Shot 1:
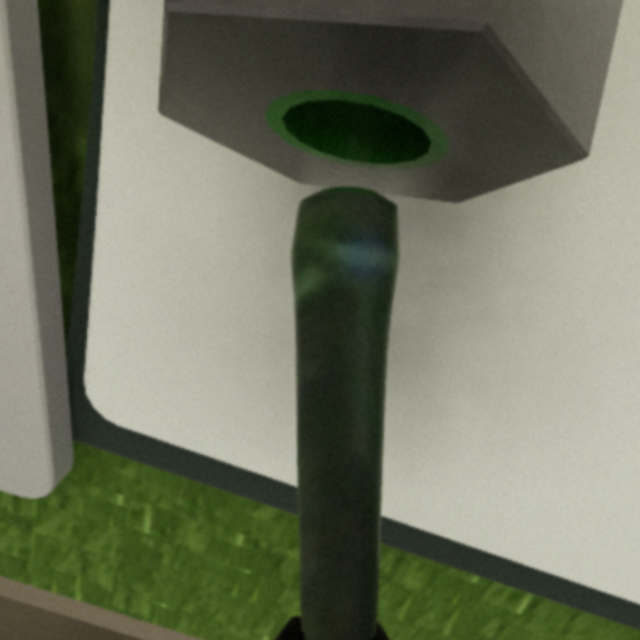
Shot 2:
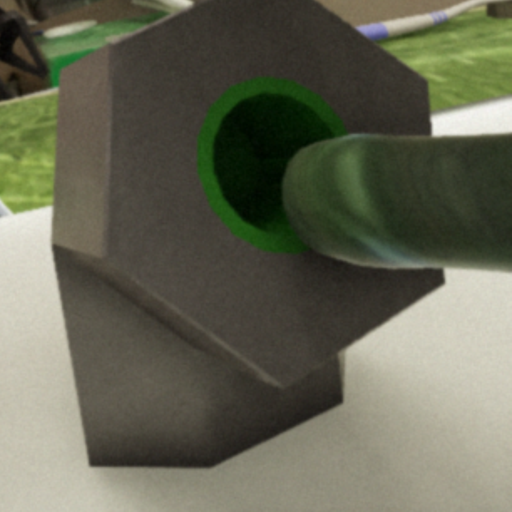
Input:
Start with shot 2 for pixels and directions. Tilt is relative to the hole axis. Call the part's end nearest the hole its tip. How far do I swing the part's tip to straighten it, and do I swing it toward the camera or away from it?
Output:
9°, away from the camera

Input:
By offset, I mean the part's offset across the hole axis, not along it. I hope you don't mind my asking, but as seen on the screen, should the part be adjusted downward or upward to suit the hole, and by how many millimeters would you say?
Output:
Upward, 5.3 mm

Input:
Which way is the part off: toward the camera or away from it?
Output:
Away from the camera, 1.3 mm.

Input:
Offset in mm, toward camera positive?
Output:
-1.3 mm

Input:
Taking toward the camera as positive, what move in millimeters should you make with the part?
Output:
1.3 mm
